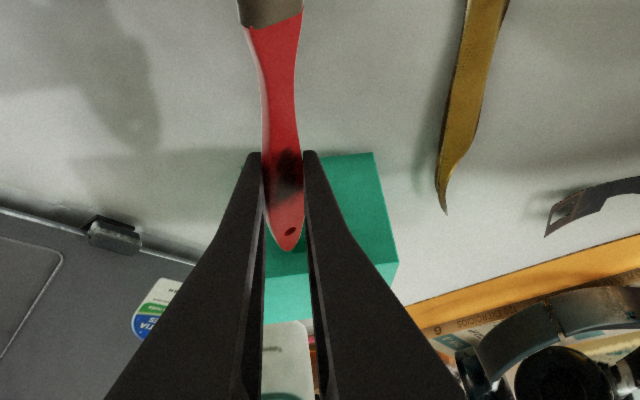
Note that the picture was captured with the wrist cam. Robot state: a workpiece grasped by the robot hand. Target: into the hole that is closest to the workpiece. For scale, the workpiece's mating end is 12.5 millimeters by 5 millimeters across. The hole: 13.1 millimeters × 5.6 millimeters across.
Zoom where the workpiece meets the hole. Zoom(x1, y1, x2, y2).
zoom(220, 180, 350, 310)
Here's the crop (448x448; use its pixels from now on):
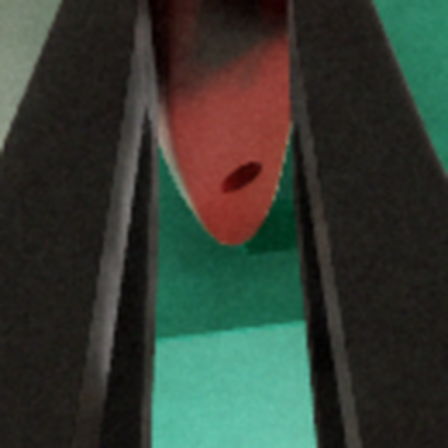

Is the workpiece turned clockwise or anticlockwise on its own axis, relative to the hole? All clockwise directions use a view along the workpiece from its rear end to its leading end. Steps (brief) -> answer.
Across its leading end, its midline runs from (214, 235) to (250, 215)
Matched to the hole, that would run from (211, 228) to (253, 223)
So it's rolled about 24° anticlockwise
Final answer: anticlockwise

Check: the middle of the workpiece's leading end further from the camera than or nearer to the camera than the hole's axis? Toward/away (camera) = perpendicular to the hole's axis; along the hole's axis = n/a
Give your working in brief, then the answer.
Leading end at (232, 225), hole at (302, 222)
Gap along the axis ≈ 2.1 mm
Pushed straight in, it lands at (233, 234)
Its miss has a component of 7.6 px nearer to the camera
Scale that way ≈ 9.0 px/mm
Offset = 7.6 / 9.0 = 0.8 mm
Final answer: nearer

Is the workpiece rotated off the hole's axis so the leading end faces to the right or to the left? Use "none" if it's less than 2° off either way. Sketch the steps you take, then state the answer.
Leading end at (232, 225)
30 mm back along its center line: (221, 70)
If it were straight, that would be at (217, 72)
The difference has a component of 3.9 px to the right
At about 11.84 px/mm, that's 3.9 / 11.84 = 0.3 mm
Its rear end leans asin(0.3 / 30) = 1° that way, so its leading end points to the left
Final answer: none

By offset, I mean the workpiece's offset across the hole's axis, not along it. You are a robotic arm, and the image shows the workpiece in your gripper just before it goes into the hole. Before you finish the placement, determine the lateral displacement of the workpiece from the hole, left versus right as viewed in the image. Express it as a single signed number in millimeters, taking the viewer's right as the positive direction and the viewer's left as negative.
-7.0 mm

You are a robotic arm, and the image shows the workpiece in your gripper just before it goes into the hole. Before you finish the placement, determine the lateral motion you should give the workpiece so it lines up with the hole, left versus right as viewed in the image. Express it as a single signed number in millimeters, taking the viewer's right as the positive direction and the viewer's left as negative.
+7.0 mm

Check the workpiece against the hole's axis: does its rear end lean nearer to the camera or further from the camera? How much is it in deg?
0°
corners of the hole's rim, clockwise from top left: (235, 205), (362, 190), (371, 240), (241, 256)
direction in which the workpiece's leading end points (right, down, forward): [-0.02, 0.51, 0.86]
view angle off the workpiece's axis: 26°
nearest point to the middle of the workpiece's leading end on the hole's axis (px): (302, 213)
